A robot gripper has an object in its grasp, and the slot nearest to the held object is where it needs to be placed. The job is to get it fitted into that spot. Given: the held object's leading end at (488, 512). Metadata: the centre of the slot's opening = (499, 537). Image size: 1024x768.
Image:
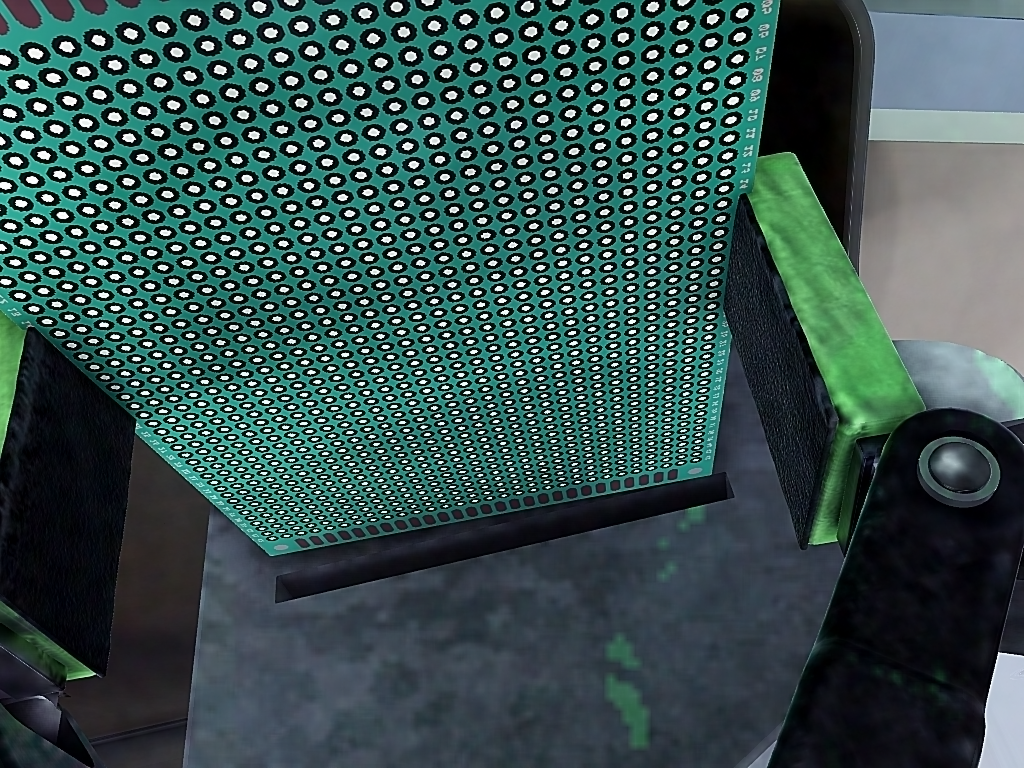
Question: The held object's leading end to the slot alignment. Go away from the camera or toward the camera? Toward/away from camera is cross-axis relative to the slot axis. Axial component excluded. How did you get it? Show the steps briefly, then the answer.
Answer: Leading end at (488, 512), slot at (499, 537)
Gap along the axis ≈ 4.7 mm
Pushed straight in, it lands at (494, 526)
Its miss has a component of 12.6 px away from the camera
Scale that way ≈ 4.53 px/mm
Offset = 12.6 / 4.53 = 2.8 mm
Final answer: toward
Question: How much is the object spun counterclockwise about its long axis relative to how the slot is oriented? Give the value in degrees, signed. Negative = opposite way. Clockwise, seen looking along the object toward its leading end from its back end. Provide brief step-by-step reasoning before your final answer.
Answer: Across its leading end, its midline runs from (270, 552) to (710, 471)
Matched to the slot, that would run from (271, 557) to (708, 465)
So it's rolled about 2° clockwise
Final answer: -2
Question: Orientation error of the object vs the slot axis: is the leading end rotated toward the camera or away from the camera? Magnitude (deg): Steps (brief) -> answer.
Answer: If it were straight, the object would be seen about 37° from end-on
It's seen about 22° from end-on
Its back end leans 37 - 22 = 15° toward the camera, so its leading end points away from the camera
Final answer: 15° away
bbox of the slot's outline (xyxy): [274, 471, 735, 603]
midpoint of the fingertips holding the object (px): (398, 236)
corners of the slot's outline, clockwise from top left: (276, 576), (725, 471), (735, 497), (274, 603)
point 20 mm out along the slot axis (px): (473, 471)
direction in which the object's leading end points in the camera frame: [0.12, 0.47, 0.87]
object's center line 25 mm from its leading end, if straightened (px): (453, 423)
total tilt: 15°
